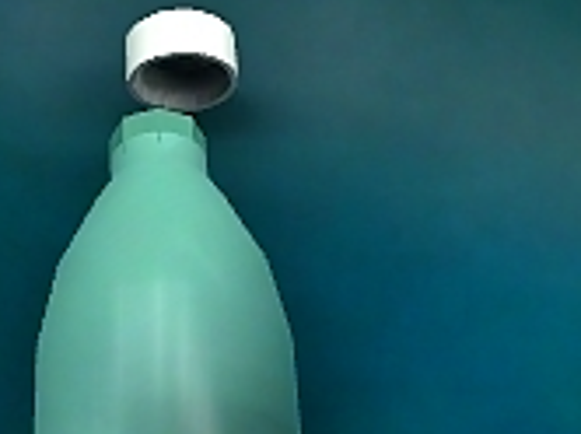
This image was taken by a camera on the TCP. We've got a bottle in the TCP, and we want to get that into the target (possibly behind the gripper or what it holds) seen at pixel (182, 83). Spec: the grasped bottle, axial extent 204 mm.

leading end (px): [157, 138]
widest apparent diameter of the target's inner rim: 96 px
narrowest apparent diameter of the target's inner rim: 52 px
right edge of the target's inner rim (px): [231, 81]
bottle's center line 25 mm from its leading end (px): [160, 215]
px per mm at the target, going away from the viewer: 2.0
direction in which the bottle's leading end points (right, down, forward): [0.02, -0.88, 0.47]
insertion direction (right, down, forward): [0.00, -0.94, 0.33]
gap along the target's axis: 18.4 mm
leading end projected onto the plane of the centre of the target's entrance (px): [154, 81]

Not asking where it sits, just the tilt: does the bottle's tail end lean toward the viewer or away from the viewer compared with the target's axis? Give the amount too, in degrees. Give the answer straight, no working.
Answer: toward, 9 degrees

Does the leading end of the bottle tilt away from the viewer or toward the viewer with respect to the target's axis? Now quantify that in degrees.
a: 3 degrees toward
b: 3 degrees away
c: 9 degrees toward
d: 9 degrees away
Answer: d

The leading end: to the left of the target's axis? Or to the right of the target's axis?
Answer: left

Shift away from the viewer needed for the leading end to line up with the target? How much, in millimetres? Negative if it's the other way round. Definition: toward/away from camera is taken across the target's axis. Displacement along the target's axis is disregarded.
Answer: 1.6
